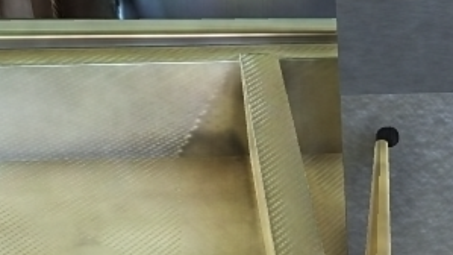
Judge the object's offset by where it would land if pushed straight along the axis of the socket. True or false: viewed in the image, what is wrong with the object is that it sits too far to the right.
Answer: False
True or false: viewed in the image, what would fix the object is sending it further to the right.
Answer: True
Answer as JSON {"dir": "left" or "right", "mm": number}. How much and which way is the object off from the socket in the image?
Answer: {"dir": "left", "mm": 1.5}
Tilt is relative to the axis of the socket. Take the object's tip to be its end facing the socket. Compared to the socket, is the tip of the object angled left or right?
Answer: Right.
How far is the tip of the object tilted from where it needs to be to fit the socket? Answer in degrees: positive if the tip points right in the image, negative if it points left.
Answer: +3.8°
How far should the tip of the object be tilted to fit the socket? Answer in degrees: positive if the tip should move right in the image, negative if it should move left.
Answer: -3.8°
